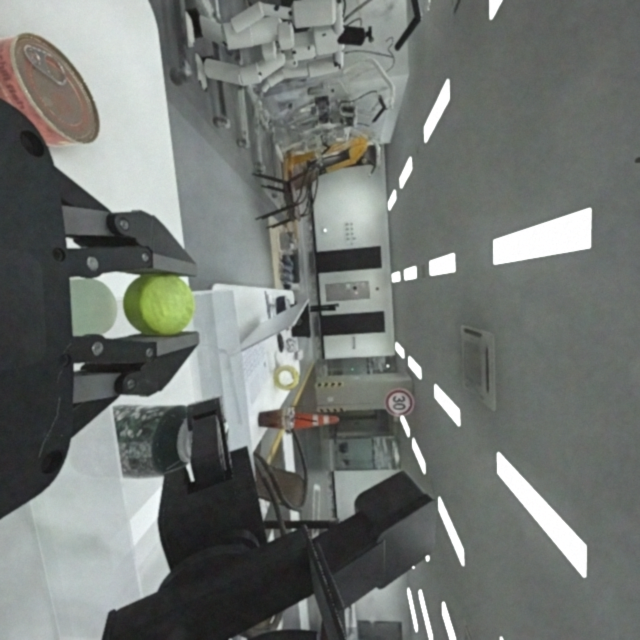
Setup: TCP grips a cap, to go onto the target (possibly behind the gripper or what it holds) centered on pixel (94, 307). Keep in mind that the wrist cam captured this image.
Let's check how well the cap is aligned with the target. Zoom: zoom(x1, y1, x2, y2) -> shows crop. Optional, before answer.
zoom(30, 170, 240, 380)
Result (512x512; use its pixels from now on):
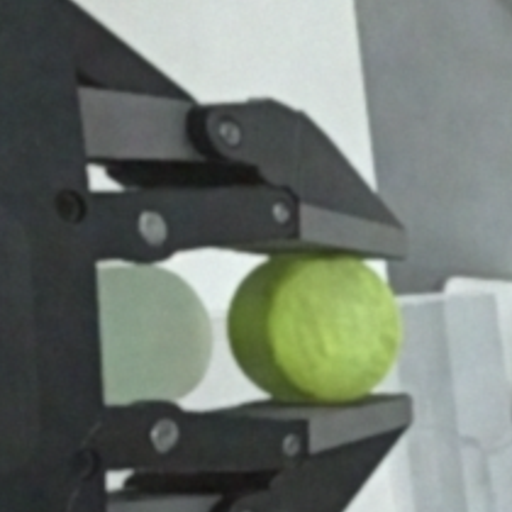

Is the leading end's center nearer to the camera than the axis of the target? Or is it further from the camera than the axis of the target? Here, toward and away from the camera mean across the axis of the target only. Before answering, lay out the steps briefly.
Leading end at (305, 328), target at (157, 334)
Gap along the axis ≈ 18.2 mm
Pushed straight on, it lands at (222, 335)
Its miss has a component of 64.3 px further from the camera
Scale that way ≈ 4.16 px/mm
Offset = 64.3 / 4.16 = 15.5 mm
So: further

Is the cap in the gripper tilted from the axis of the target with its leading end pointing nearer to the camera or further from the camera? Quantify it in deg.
further, 22 deg

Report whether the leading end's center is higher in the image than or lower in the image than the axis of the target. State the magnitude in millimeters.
lower, 1.1 mm
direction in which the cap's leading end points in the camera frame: [-0.89, -0.01, 0.45]
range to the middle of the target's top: 16.5 cm
